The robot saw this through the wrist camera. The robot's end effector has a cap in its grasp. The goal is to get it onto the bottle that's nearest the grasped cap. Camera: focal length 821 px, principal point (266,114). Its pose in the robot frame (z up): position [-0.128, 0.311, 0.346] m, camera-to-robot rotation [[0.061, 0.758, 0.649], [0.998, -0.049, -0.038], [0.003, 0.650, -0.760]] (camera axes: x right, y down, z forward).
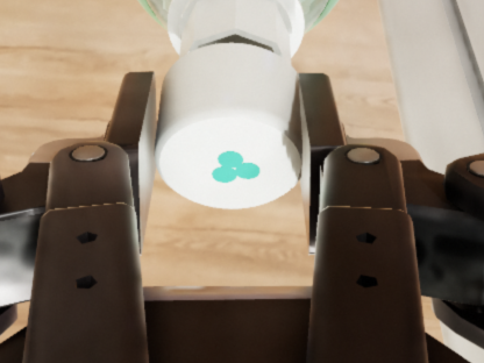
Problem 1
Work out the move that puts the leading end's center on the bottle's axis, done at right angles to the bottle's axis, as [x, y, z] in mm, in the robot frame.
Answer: [0.0, 0.3, 0.0]

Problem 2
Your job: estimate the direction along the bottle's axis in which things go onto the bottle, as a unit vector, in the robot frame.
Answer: [0.00, 0.00, -1.00]

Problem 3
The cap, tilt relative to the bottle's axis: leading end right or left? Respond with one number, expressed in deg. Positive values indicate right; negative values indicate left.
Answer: 0

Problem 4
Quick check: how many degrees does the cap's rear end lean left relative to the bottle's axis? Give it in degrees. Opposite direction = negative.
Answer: 0
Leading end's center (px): (232,96)
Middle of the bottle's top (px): (235,75)
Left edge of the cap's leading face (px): (161,93)
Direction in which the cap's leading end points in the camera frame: [0.00, -0.72, 0.69]
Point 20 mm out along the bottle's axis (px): (232,137)
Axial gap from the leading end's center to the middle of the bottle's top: 7 mm
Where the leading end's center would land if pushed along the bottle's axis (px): (233,75)
